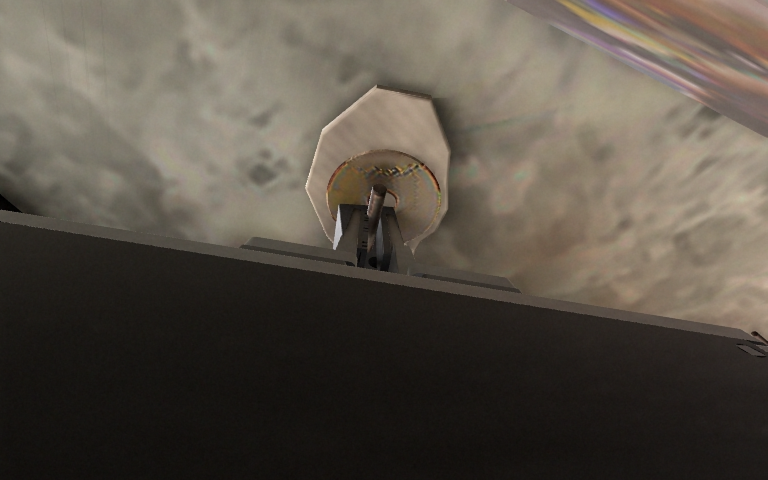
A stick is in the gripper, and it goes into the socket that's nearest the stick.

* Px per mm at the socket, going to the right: 1.9
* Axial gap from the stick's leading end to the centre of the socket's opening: 5.8 mm
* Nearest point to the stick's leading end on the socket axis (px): (378, 254)
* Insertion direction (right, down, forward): [-0.18, 0.75, 0.63]
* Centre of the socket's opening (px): (376, 262)
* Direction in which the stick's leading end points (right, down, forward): [-0.17, 0.61, 0.78]
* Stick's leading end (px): (366, 247)
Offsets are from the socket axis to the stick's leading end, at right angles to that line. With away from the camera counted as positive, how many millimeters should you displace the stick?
-2.9 mm
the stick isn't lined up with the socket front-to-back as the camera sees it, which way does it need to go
forward, toward the camera
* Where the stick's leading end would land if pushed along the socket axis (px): (364, 255)
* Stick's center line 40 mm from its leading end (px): (378, 193)
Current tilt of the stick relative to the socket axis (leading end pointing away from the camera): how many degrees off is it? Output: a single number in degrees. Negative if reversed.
12
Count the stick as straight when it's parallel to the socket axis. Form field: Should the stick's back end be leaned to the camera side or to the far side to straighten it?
The back end should be leaned 12° to the far side.
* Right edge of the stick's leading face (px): (372, 249)
